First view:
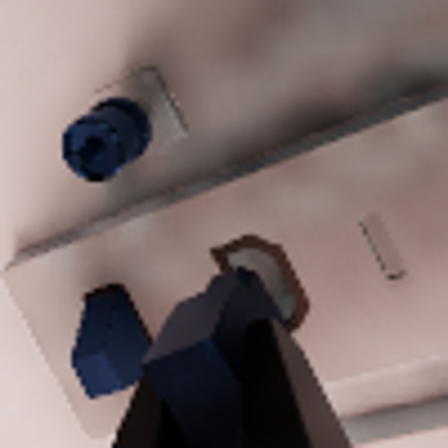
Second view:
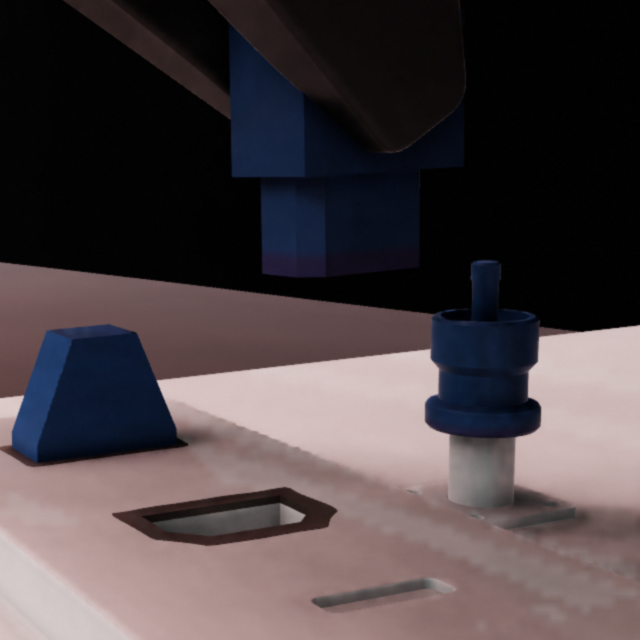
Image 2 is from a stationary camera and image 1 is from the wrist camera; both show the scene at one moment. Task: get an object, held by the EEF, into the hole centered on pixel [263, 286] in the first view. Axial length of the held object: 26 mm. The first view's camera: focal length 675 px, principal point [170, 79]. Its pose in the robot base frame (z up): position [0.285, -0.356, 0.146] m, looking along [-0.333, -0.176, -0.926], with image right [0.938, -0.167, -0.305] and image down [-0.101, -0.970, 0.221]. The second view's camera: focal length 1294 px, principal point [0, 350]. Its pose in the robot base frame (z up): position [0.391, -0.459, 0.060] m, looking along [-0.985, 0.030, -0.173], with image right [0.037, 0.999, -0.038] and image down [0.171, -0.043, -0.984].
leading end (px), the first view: [254, 309]
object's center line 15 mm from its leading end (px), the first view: [234, 364]
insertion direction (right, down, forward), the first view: [0.30, -0.22, 0.93]
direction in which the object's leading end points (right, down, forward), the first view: [0.32, -0.23, 0.92]
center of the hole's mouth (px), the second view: [233, 516]
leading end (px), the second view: [347, 269]
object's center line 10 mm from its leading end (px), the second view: [347, 174]
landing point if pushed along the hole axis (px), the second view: [345, 526]
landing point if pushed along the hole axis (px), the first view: [280, 237]
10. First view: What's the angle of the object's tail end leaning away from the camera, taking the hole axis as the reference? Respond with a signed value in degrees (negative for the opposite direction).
1
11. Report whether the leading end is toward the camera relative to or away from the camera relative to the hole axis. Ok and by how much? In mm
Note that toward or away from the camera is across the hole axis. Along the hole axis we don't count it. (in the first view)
toward, 12 mm
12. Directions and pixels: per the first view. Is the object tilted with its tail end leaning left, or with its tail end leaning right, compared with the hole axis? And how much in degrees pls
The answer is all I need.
left, 1°
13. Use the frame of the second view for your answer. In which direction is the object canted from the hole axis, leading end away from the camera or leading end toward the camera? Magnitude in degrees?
toward, 1°
